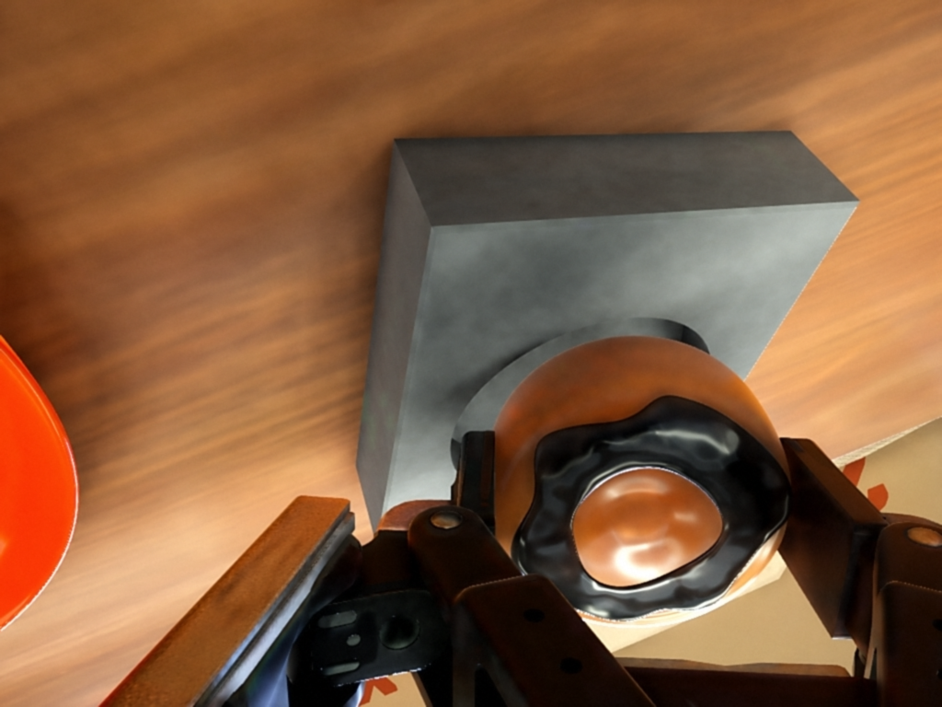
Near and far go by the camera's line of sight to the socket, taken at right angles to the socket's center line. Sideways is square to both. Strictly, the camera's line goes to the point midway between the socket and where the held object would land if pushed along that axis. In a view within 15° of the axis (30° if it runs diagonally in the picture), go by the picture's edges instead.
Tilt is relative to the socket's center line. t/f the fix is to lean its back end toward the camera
false

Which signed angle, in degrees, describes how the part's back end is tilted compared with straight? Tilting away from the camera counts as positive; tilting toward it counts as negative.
-30°

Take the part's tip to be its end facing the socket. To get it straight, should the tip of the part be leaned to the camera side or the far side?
Lean it 30° to the camera side.

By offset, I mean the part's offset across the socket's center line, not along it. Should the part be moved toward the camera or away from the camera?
away from the camera

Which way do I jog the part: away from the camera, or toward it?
away

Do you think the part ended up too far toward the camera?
Yes

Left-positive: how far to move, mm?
4.5 mm

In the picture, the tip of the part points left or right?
right

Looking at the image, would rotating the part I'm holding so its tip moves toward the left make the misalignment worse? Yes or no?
No

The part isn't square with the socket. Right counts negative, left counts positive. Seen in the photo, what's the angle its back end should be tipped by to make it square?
-9°
